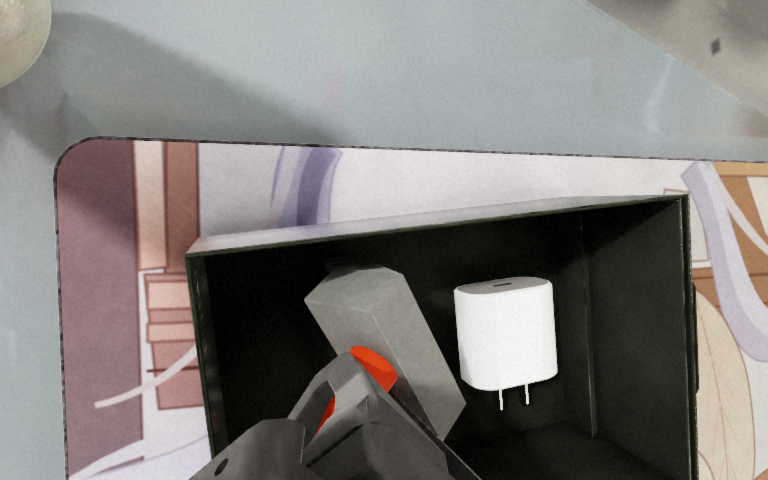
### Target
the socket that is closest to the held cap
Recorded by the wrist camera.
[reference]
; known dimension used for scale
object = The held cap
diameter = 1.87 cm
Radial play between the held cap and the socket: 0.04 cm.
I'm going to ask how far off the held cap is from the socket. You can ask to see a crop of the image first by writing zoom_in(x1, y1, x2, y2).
zoom_in(330, 320, 430, 420)
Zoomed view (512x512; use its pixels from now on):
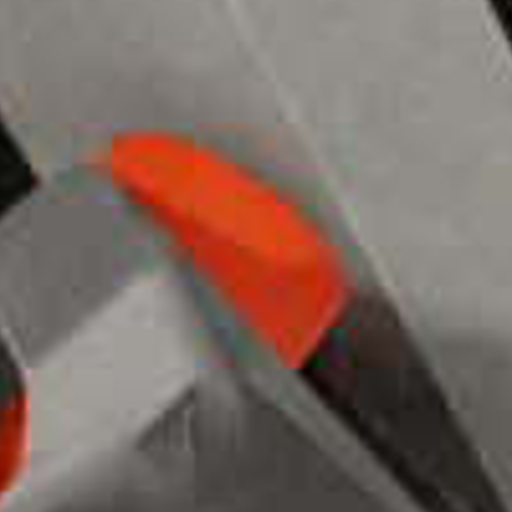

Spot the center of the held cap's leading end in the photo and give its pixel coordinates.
(223, 229)

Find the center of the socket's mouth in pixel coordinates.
(220, 235)

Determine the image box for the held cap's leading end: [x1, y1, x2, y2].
[105, 133, 344, 321]

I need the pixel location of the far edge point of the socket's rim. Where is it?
(185, 279)

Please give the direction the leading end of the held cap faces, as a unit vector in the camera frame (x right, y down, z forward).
[0.52, -0.64, 0.57]

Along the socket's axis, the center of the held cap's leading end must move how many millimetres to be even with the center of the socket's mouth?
0.7 mm

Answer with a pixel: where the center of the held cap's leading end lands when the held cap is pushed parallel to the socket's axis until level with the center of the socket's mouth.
(229, 221)

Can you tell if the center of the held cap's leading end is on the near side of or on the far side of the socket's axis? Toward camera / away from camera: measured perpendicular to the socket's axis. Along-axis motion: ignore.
near side

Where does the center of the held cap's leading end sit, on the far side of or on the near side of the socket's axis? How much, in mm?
2.7 mm to the near side

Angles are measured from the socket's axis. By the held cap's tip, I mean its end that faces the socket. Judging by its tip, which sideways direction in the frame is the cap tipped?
Left

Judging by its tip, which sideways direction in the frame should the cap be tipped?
Right
